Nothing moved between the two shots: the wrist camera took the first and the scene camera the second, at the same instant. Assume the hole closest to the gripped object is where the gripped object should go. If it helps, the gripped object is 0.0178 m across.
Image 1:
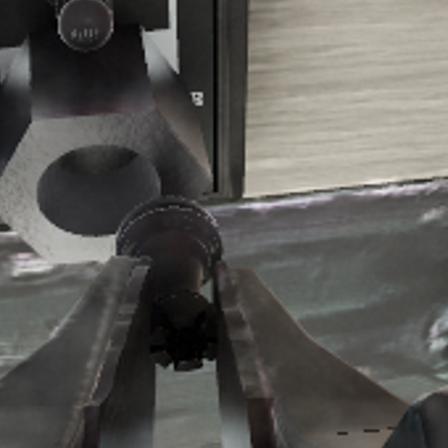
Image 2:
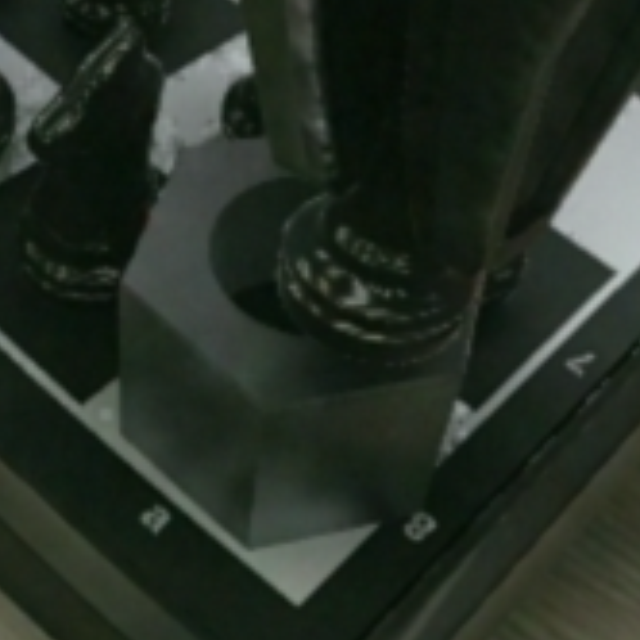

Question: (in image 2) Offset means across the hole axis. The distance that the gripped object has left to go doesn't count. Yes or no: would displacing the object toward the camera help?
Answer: No
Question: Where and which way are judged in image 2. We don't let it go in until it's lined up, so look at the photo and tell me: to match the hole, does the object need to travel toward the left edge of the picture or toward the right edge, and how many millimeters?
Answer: Toward the left edge, 5.8 mm
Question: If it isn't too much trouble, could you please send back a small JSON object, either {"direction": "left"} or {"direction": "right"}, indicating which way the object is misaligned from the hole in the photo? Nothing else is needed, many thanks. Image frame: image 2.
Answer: {"direction": "right"}
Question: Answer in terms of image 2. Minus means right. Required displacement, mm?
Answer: 5.8 mm
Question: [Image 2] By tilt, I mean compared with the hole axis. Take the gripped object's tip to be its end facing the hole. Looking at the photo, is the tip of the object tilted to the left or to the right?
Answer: To the left.
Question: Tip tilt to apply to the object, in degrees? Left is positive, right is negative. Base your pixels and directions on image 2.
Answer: -4.9°
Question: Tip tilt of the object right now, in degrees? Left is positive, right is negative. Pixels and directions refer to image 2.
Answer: +4.9°
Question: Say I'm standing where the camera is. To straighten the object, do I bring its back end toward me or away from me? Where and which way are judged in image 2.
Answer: Toward
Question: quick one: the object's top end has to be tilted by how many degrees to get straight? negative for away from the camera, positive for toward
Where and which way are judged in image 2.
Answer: +9.5°
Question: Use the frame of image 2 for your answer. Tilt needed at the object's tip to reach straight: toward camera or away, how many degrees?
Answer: Away, 9.5°
